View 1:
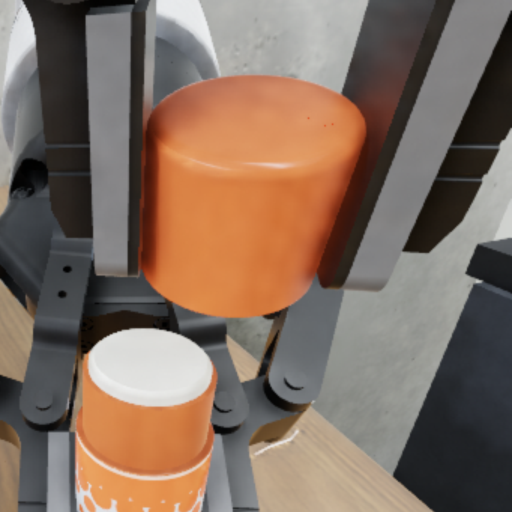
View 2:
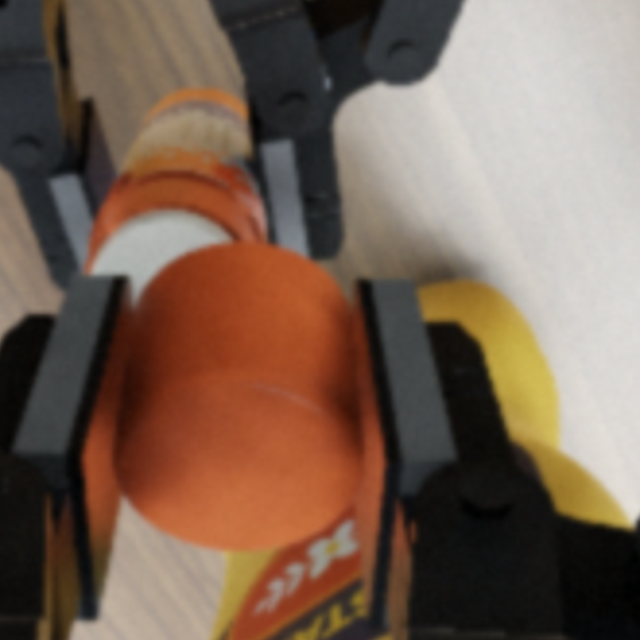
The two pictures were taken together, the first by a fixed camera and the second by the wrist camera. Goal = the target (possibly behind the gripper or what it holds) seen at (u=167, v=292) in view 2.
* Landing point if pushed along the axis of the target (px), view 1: (209,356)
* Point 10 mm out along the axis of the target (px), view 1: (152,309)
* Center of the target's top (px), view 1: (148,356)
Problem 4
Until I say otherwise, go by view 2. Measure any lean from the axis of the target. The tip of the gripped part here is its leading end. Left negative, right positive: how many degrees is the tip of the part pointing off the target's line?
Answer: -3°
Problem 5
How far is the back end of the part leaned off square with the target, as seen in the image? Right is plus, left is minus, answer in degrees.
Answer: 3°
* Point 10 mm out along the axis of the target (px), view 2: (161,317)
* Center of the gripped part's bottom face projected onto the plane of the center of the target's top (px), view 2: (245,282)
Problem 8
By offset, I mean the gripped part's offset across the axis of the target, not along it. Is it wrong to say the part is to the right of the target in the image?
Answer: No
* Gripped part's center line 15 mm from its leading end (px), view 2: (240,414)
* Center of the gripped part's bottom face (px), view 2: (242,333)
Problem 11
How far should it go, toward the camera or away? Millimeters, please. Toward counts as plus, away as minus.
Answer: -3.3 mm
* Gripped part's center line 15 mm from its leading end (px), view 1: (239,178)
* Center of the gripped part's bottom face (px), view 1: (223,258)
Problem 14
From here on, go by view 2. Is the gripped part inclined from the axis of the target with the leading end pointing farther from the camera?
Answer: No
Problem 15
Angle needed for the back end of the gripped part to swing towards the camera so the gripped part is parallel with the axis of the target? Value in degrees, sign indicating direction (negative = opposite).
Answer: 17
